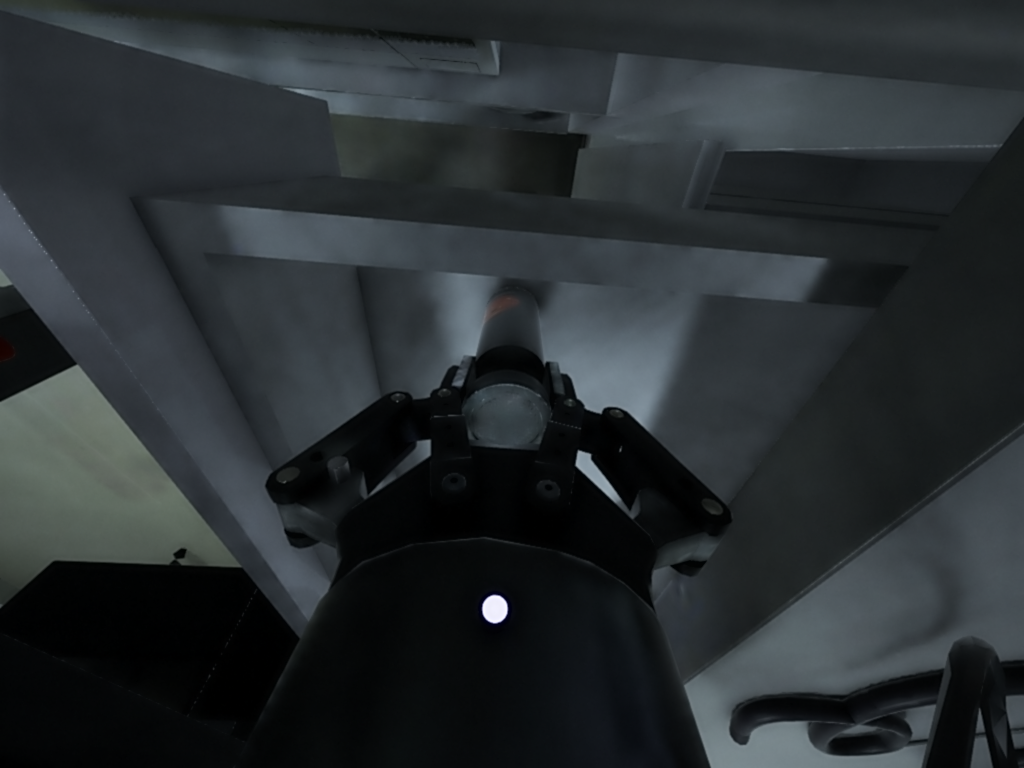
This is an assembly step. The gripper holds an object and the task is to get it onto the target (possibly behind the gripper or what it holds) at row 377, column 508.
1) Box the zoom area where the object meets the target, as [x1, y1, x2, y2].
[420, 290, 590, 460]
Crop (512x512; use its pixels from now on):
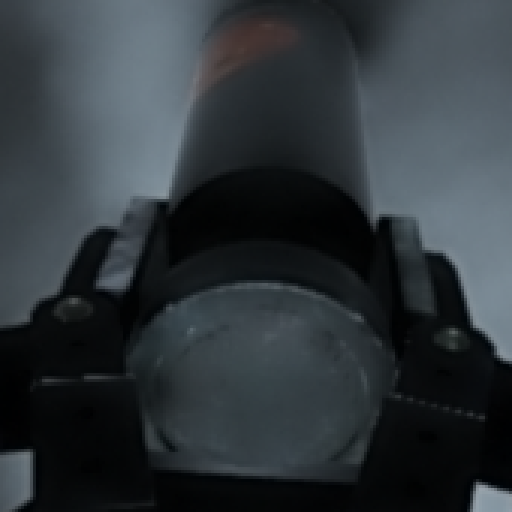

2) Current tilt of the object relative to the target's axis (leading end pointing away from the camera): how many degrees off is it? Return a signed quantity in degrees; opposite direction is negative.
4

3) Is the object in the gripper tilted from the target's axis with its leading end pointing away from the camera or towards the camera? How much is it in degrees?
away, 4°

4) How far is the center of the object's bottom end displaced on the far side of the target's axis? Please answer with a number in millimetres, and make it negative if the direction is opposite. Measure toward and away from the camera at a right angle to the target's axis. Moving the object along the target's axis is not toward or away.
-2.1

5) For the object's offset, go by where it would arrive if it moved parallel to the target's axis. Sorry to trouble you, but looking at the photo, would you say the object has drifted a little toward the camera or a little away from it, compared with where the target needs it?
toward

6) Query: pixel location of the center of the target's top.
(267, 263)

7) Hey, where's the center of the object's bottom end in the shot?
(261, 353)

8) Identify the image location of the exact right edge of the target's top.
(379, 268)

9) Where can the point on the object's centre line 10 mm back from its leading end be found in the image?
(259, 392)

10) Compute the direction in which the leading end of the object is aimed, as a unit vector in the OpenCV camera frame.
[0.01, -0.52, 0.85]

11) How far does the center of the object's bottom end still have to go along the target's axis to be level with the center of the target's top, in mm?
28.2 mm

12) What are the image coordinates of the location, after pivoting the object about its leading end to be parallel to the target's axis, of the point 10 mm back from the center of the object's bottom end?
(259, 395)

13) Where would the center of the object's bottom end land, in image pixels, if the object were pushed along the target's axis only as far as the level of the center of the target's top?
(265, 253)
